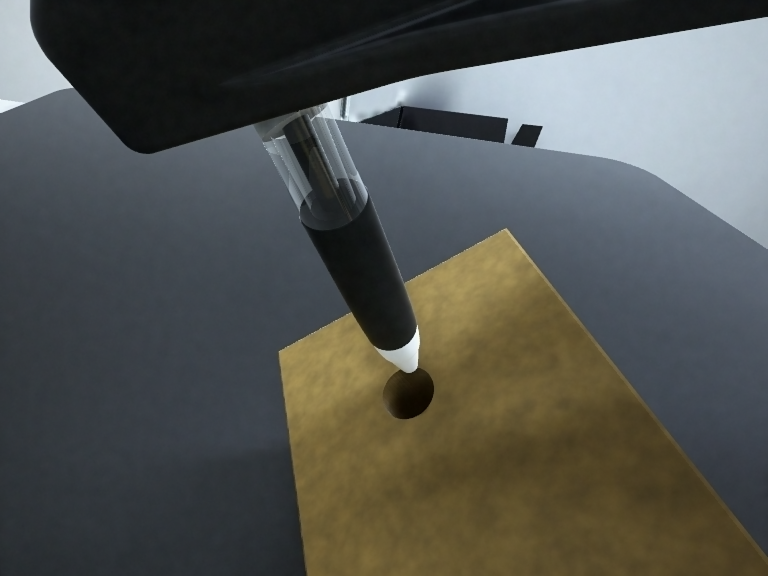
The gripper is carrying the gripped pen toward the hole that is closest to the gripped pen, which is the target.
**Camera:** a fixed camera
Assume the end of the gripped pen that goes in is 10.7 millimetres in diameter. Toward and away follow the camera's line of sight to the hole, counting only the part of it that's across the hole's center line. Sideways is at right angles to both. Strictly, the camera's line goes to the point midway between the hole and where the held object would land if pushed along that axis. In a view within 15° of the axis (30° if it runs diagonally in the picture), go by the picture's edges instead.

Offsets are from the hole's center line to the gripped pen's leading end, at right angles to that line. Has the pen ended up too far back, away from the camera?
Yes
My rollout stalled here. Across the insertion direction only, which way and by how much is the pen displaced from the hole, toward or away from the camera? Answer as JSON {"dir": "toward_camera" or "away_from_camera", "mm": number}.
{"dir": "away_from_camera", "mm": 3.6}
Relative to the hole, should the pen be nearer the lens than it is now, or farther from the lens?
Nearer
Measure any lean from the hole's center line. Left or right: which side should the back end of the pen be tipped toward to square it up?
Left
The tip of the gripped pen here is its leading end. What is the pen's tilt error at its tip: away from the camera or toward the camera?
The tip is off by 9° away from the camera.
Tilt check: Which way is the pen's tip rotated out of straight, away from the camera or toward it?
The tip is rotated 9° away from the camera.
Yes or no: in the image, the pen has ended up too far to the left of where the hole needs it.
No
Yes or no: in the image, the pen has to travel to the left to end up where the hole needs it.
Yes
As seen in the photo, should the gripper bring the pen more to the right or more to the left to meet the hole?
It should bring it more to the left.
